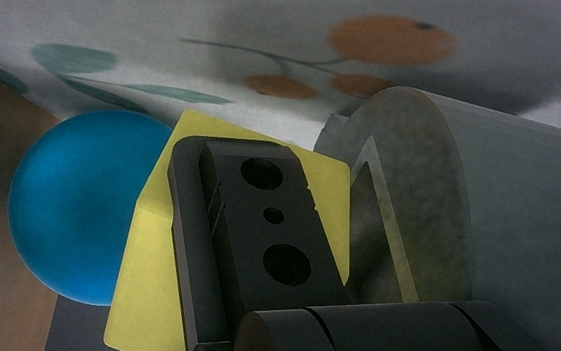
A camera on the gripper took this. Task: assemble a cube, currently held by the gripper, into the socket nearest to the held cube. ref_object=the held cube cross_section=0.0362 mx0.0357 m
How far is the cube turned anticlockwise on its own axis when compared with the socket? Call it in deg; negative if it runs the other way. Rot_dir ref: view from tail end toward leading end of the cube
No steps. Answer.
6
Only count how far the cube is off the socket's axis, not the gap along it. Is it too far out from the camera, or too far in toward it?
Too far out from the camera, 4.4 mm.
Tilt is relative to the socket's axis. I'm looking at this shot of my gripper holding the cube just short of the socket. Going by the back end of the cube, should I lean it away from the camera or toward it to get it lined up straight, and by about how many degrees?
Toward the camera, 7°
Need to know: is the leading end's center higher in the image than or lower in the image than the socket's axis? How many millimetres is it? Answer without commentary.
2.0 mm higher
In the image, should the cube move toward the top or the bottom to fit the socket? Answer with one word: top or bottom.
bottom
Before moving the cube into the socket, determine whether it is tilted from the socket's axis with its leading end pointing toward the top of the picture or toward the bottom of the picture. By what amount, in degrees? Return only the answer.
8° down
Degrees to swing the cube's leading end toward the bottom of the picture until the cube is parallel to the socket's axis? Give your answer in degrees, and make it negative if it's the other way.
-8
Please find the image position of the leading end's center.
[316, 279]
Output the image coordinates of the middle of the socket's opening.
[342, 294]
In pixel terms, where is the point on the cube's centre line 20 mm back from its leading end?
[221, 247]
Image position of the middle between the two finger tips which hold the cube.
[209, 249]
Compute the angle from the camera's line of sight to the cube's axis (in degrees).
78
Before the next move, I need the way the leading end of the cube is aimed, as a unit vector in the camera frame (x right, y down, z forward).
[0.94, 0.33, 0.08]
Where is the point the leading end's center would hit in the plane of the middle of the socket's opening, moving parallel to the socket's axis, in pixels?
[335, 283]
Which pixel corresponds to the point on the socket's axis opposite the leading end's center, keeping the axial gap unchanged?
[322, 290]
